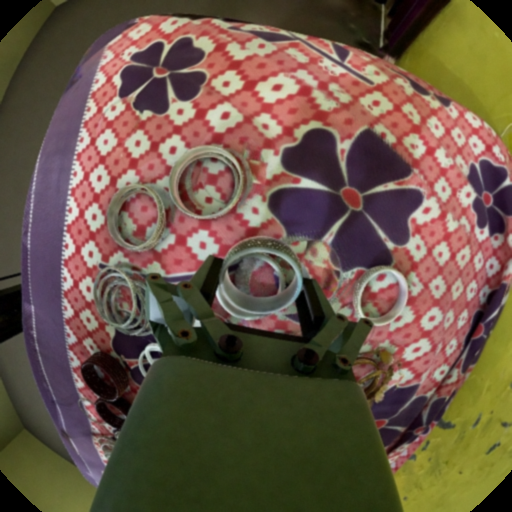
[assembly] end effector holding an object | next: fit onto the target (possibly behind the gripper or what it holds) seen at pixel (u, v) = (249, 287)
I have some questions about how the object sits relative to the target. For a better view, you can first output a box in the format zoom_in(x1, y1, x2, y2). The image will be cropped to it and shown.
zoom_in(170, 150, 370, 350)
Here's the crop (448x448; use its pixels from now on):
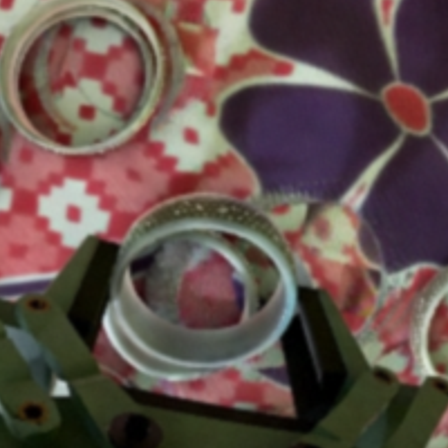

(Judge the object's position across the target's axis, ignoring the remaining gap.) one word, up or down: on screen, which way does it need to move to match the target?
down

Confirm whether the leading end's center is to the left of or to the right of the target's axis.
right

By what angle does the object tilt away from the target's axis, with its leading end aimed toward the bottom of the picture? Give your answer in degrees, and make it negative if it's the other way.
-23

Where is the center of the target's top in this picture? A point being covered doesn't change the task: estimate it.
(178, 308)

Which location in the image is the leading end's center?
(204, 270)

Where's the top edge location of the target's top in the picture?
(177, 229)

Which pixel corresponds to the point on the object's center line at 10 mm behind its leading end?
(203, 286)

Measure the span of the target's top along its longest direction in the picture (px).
159

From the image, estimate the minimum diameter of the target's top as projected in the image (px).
150

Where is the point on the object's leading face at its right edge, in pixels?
(292, 272)

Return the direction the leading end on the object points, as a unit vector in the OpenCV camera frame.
[0.05, -0.51, 0.86]

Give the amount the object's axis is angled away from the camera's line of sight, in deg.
34

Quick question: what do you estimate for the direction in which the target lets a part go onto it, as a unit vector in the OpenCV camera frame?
[0.02, -0.13, 0.99]

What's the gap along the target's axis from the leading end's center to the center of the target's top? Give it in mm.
Can't tell exactly at this size: roughly 6 to 27 mm. A closer look would help.

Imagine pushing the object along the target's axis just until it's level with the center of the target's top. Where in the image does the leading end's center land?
(204, 263)
